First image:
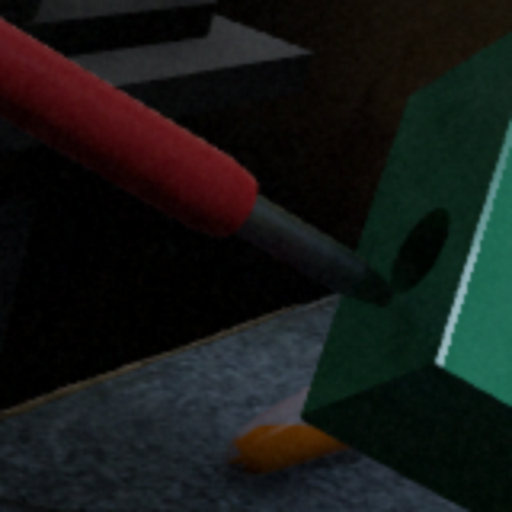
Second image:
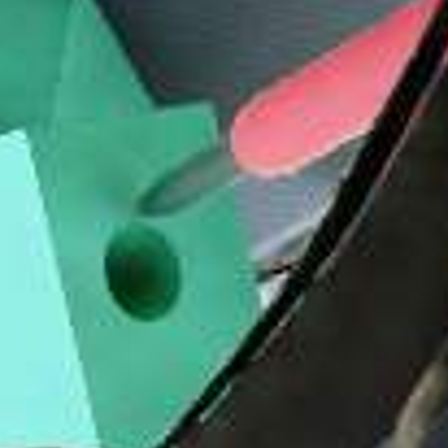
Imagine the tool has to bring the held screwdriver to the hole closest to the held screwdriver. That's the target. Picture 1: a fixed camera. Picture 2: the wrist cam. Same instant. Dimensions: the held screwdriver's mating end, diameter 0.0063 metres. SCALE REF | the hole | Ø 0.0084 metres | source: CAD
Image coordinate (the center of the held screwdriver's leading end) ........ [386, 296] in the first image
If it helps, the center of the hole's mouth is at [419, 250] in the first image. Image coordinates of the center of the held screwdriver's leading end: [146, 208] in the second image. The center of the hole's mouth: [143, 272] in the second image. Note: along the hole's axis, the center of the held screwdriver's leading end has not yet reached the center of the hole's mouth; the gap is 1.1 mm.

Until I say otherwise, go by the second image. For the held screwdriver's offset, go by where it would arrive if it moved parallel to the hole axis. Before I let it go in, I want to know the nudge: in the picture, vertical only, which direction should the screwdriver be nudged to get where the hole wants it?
Down
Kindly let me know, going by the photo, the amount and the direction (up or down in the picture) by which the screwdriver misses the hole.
Up, 4.8 mm
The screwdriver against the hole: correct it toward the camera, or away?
toward the camera
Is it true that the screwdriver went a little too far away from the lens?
Yes
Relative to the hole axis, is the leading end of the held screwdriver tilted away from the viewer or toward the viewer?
Away
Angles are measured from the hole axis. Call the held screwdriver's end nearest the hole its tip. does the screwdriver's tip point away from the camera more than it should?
yes
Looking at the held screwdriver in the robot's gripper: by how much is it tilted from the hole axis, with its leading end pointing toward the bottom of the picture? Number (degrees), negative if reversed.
+5
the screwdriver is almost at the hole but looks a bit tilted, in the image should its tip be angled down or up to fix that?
its tip should be angled up.
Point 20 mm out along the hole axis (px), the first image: [223, 138]
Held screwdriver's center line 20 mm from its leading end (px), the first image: [202, 187]
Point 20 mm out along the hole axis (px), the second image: [317, 204]
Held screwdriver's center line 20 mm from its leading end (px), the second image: [285, 127]
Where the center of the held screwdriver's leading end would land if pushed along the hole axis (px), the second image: [137, 211]
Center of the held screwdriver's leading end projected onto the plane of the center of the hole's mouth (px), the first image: [397, 303]
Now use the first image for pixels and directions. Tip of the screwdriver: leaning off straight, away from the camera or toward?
Away
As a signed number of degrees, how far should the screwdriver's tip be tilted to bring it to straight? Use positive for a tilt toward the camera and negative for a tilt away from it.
+10°
